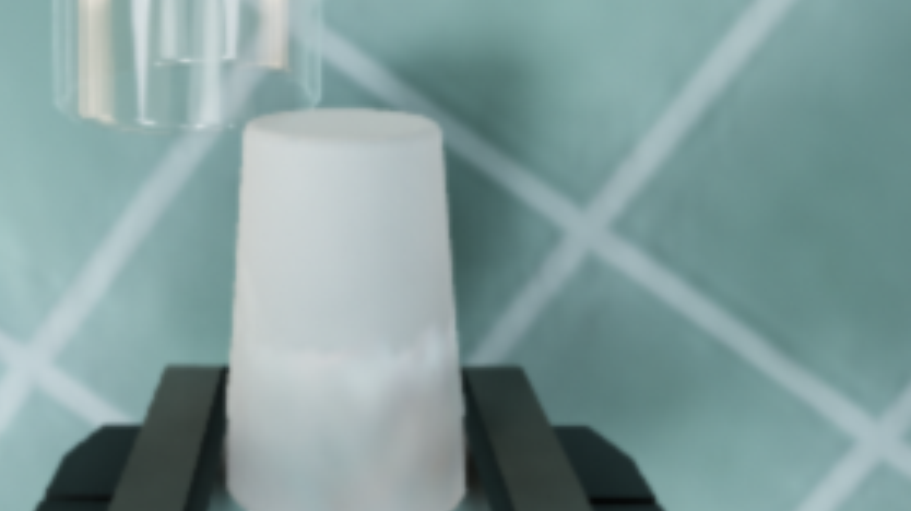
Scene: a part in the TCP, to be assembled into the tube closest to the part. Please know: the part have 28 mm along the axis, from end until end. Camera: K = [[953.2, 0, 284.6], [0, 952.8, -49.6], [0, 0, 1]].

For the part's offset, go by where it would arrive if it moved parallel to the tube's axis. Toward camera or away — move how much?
4.7 mm toward the camera.
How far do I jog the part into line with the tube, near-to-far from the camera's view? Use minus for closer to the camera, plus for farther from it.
-4.7 mm
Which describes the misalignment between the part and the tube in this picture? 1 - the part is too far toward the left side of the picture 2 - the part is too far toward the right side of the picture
2
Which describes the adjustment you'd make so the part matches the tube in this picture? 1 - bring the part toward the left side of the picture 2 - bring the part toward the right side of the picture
1
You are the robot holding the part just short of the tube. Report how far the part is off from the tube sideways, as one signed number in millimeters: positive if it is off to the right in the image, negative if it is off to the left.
+11.9 mm
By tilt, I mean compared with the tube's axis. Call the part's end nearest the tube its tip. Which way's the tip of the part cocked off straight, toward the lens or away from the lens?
Away
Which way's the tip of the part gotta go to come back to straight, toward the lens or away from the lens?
Toward
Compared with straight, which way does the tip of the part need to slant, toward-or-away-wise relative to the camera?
Toward the camera
